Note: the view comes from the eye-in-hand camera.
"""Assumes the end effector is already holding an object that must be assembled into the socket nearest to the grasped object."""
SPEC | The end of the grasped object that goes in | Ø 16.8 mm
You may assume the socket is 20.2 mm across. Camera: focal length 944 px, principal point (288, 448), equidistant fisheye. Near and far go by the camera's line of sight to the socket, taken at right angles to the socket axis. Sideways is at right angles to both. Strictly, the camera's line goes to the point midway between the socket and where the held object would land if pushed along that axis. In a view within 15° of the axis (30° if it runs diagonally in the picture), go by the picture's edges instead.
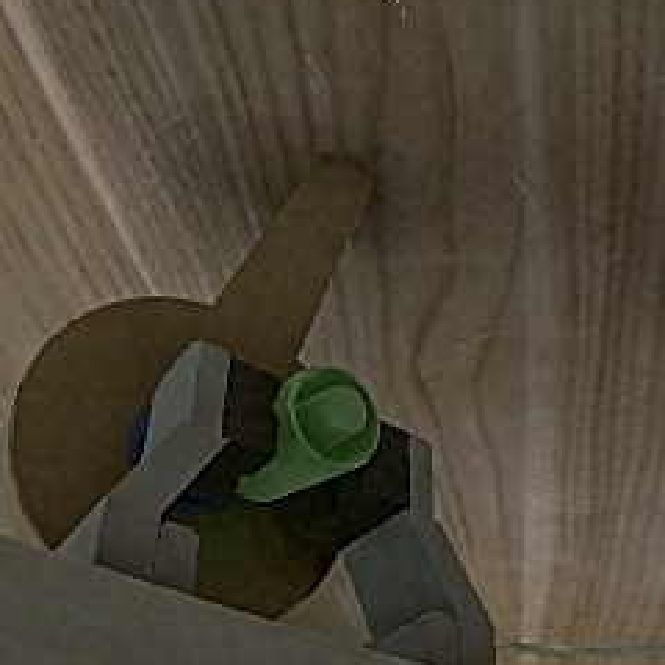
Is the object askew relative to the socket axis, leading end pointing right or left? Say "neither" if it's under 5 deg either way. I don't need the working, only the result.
Left

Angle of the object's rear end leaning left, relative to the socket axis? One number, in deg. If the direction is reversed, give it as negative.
-9.4

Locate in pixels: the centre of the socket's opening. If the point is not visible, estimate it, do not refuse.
(192, 453)

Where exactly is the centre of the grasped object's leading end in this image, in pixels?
(256, 458)

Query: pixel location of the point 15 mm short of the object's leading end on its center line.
(304, 432)

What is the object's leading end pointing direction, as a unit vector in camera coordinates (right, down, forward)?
[-0.54, 0.29, 0.79]

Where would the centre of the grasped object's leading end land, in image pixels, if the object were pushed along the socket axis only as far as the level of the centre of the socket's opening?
(242, 471)
